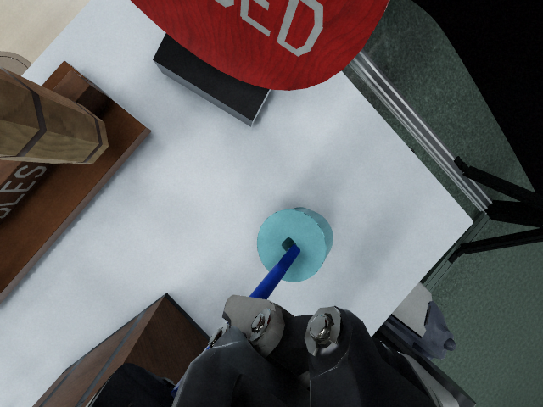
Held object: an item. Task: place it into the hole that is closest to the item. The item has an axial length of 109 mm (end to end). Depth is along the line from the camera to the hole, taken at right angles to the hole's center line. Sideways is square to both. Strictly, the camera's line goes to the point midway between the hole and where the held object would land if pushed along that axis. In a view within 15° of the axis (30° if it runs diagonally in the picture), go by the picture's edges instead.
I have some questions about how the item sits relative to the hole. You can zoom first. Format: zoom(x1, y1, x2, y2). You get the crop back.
zoom(240, 200, 340, 300)
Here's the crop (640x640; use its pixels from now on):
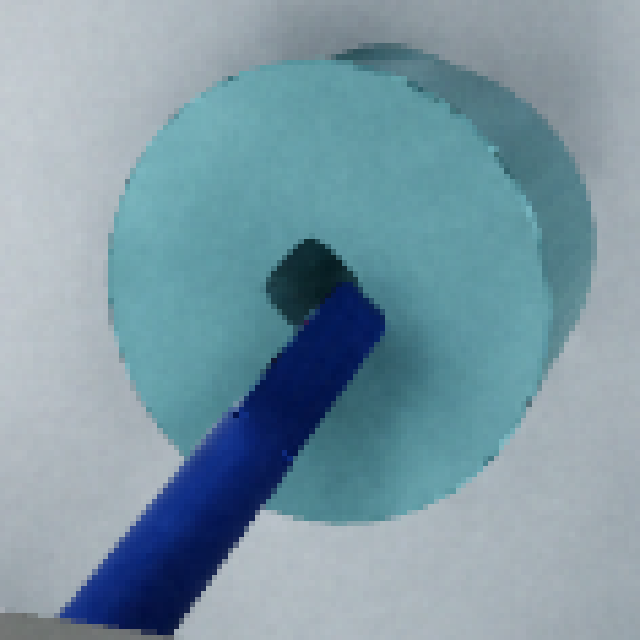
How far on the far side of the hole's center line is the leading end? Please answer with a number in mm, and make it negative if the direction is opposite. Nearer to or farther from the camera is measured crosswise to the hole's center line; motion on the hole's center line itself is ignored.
-4.4
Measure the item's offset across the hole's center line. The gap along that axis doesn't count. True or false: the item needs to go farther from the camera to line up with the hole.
True
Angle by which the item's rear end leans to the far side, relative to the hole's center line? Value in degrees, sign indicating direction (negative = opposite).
20
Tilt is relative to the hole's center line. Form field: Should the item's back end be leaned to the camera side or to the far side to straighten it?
The back end should be leaned 20° to the camera side.
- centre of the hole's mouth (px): (313, 289)
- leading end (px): (355, 310)
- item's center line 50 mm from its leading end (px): (149, 580)
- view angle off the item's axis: 40°
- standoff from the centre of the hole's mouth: 2.4 mm
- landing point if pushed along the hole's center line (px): (360, 307)
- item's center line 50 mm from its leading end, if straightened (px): (209, 406)
